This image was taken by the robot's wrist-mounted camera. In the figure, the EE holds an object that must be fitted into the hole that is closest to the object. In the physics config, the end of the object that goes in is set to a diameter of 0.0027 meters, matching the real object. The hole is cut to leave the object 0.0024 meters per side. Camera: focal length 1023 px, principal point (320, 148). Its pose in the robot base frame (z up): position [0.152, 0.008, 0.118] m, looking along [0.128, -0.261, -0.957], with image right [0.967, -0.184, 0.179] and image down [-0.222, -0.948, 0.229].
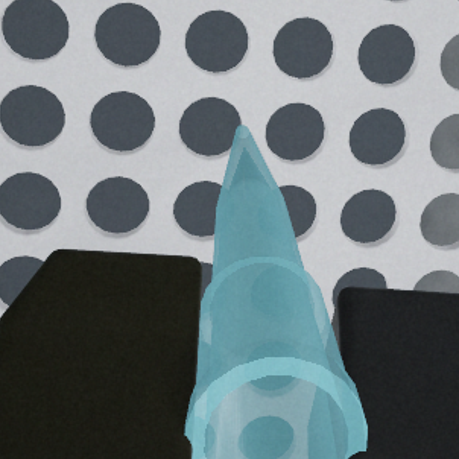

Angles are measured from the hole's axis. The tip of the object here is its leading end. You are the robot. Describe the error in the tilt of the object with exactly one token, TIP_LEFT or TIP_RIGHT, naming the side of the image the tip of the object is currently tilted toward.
TIP_RIGHT

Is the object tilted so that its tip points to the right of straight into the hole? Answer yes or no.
yes

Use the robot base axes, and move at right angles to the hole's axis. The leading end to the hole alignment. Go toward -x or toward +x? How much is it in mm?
3.3 mm -x

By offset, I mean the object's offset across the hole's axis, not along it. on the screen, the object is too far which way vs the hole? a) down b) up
b

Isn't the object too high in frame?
Yes

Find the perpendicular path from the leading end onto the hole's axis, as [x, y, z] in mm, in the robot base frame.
[-3.3, -0.3, 0.0]

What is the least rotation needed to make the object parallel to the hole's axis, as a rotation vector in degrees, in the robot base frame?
[0, 5, 0]

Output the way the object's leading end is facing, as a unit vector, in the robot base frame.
[0.08, -0.01, -1.00]

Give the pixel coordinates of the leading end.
(242, 131)

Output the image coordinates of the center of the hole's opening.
(211, 128)

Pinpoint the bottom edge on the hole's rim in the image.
(211, 159)

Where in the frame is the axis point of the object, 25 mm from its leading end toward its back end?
(249, 192)

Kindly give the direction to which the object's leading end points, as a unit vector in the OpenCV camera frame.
[-0.10, -0.24, 0.97]

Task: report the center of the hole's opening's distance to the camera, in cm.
12.5 cm

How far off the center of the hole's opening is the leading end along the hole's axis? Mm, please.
Can't tell exactly when looking along the axis: probably 4 to 17 mm. A look from the side would help.

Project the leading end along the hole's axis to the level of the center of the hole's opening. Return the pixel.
(237, 120)

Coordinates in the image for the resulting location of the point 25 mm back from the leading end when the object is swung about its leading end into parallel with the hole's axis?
(271, 189)

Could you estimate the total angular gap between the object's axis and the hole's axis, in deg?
5
